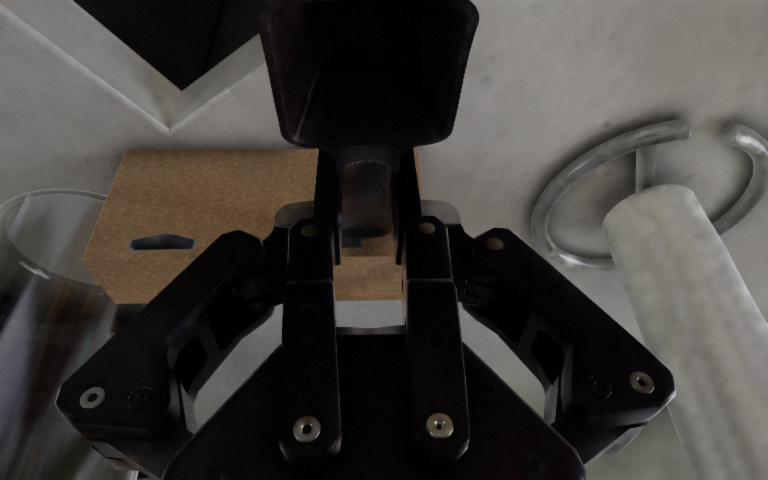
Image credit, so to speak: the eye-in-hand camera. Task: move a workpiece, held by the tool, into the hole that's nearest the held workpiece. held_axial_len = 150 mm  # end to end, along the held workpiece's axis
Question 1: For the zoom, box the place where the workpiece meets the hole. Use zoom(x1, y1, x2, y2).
zoom(270, 20, 510, 260)
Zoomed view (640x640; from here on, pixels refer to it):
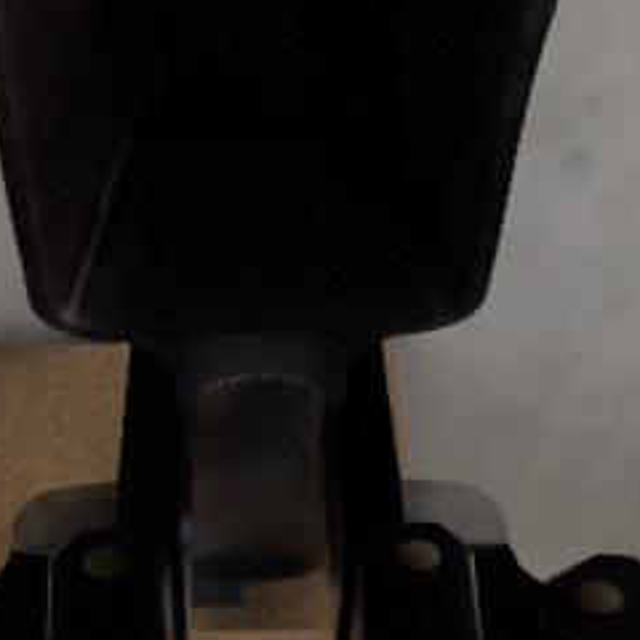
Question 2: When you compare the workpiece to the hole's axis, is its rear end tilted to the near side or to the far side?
Near side
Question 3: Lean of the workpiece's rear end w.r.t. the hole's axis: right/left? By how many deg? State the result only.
1 deg left
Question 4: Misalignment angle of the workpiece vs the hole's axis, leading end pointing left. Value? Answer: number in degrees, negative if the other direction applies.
-1
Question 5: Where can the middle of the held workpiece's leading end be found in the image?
[248, 576]
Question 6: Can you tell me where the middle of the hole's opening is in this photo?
[162, 587]
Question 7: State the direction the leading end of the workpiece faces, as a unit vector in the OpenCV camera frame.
[-0.03, 0.31, 0.95]
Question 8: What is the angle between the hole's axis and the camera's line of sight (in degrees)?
37
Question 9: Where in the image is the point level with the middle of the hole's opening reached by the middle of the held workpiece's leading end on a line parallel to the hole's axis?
[249, 584]
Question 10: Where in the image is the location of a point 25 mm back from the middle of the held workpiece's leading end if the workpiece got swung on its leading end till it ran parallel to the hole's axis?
[247, 481]
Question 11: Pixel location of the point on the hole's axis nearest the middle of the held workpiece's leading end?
[161, 579]
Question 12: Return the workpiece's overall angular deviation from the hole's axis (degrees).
19
